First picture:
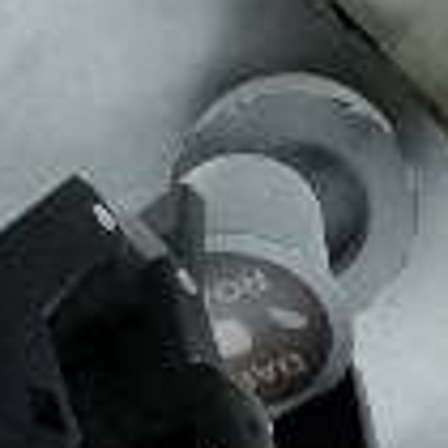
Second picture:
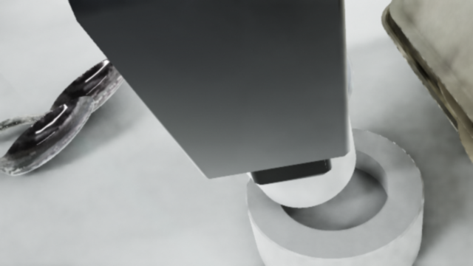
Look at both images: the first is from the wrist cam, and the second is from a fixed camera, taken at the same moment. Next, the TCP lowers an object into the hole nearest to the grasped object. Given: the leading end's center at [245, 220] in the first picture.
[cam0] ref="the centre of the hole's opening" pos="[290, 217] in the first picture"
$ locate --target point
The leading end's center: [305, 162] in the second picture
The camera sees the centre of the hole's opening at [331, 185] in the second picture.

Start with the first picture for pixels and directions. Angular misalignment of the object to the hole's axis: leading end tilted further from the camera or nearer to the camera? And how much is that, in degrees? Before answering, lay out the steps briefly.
Leading end at [245, 220]
30 mm back along its center line: [234, 294]
If it were straight, that would be at [238, 263]
The difference has a component of 31.9 px further from the camera
At about 4.29 px/mm, that's 31.9 / 4.29 = 7.4 mm
Its tail end leans asin(7.4 / 30) = 14° that way, so its leading end points nearer to the camera
Answer: 14 deg nearer

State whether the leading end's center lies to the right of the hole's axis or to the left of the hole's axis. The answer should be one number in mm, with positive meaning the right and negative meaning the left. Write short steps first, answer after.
Leading end at [245, 220], hole at [290, 217]
Gap along the axis ≈ 5.8 mm
Pushed straight in, it lands at [246, 212]
Its miss has a component of 44.6 px to the left
Scale that way ≈ 4.01 px/mm
Offset = 44.6 / 4.01 = 11.1 mm
Answer: -11.1

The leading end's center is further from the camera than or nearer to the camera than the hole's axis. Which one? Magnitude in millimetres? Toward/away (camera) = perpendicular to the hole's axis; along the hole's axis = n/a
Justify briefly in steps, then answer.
The first picture: leading end at [245, 220], hole at [290, 217]
The second picture: leading end at [305, 162], hole at [331, 185]
Let g be the gap along the axis, d the offset away from the first picture's camera, and s the offset to the right in the first picture
s ≈ -11.1 mm
In the first picture it looks 0.7 mm out along the axis: 0.31 g + 0.95 d + 0.07 s = 0.7
In the second picture it looks 9.1 mm out along the axis: 0.66 g - 0.59 d - 0.46 s = 9.1
Solving: g = 5.8 mm, d = -0.3 mm
Answer: 0.3 mm nearer

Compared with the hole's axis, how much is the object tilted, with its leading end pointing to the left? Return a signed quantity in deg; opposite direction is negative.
-1

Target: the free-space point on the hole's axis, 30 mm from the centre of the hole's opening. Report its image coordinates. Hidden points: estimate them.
[290, 259]

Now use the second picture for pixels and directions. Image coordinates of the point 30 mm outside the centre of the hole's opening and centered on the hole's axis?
[325, 123]

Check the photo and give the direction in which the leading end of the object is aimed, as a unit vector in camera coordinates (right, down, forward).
[0.35, 0.56, 0.75]

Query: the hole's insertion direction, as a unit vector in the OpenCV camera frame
[0.19, 0.73, 0.66]

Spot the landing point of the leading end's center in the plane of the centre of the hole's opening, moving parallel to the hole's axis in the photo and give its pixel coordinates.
[306, 173]
